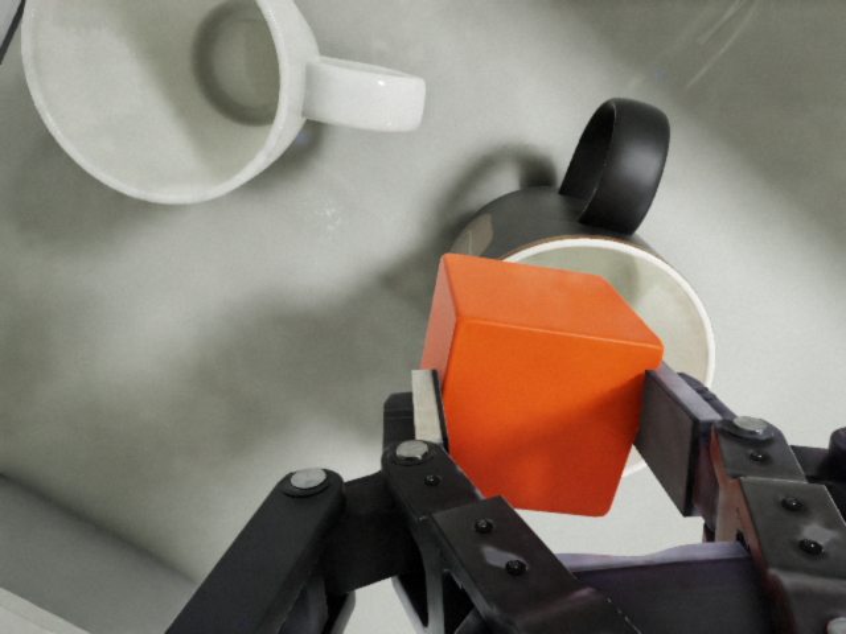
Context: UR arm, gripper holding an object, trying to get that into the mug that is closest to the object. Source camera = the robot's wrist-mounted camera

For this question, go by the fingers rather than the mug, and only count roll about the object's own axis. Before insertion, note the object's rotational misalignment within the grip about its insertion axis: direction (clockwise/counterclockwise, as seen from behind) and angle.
Clockwise, 13°
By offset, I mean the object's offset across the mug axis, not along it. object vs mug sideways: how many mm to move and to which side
16.9 mm, right
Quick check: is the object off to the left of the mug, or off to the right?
It's off to the left.
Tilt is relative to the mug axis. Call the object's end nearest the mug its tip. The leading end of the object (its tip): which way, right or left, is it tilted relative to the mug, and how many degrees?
Left, 5°
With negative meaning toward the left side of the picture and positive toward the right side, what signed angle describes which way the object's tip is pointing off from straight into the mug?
-5°
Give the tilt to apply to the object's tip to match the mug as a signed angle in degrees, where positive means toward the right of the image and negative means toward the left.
+5°
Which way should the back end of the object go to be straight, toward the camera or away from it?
Toward the camera, by 2°.
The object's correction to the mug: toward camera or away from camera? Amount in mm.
Away from camera, 21.9 mm.
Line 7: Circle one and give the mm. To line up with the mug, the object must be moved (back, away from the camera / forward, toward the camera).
Back, away from the camera, 21.9 mm
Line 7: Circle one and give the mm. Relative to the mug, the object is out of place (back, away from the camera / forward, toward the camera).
Forward, toward the camera, 21.9 mm
